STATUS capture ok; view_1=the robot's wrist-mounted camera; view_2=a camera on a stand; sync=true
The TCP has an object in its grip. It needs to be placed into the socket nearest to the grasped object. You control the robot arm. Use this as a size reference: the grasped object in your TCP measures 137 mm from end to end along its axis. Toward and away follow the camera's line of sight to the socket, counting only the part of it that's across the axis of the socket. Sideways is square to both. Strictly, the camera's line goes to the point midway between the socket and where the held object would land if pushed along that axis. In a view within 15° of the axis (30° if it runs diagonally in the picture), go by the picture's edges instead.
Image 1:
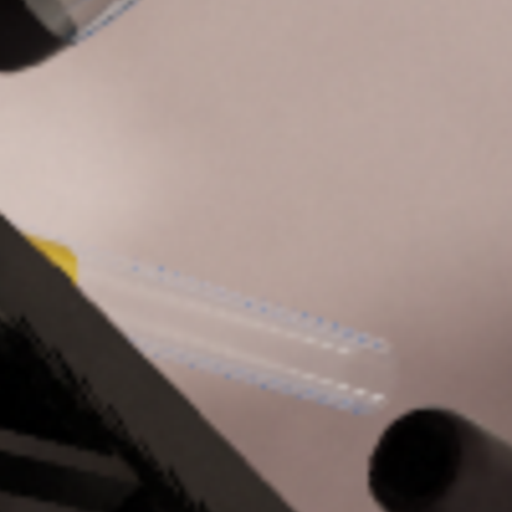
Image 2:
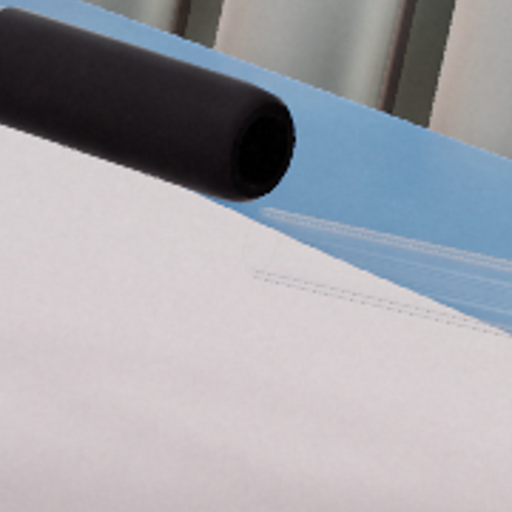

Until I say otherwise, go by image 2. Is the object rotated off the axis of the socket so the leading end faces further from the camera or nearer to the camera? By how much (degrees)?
nearer, 6 degrees
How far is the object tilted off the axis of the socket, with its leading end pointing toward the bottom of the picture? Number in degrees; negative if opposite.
9
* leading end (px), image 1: (369, 376)
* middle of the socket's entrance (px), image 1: (415, 461)
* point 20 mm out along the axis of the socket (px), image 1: (240, 355)
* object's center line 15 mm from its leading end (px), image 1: (227, 333)
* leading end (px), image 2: (261, 242)
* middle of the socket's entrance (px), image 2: (261, 150)
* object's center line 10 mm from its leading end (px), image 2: (375, 268)
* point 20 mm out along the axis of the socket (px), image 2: (467, 231)
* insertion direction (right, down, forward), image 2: [-0.64, -0.28, 0.71]
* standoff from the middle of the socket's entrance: 2.5 mm
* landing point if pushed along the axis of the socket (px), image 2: (236, 232)
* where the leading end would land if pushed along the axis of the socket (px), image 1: (389, 389)
